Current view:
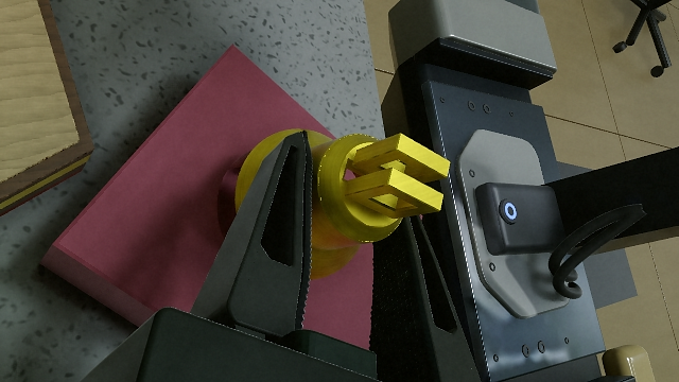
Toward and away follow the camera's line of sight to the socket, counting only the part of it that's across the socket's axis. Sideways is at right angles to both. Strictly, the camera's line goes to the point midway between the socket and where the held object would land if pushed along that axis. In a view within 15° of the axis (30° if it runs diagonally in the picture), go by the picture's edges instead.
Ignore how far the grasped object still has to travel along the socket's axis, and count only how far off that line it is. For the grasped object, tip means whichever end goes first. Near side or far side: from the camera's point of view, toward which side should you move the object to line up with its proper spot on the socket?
Far side
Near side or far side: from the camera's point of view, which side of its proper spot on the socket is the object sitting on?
Near side
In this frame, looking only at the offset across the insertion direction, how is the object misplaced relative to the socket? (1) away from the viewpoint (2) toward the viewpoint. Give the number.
2
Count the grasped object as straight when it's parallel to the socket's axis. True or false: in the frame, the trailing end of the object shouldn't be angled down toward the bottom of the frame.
True
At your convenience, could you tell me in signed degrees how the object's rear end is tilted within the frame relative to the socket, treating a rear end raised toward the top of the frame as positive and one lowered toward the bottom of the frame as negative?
-6°
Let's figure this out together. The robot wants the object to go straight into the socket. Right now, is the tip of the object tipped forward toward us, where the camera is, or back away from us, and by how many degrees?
Back away from us, 6 degrees.
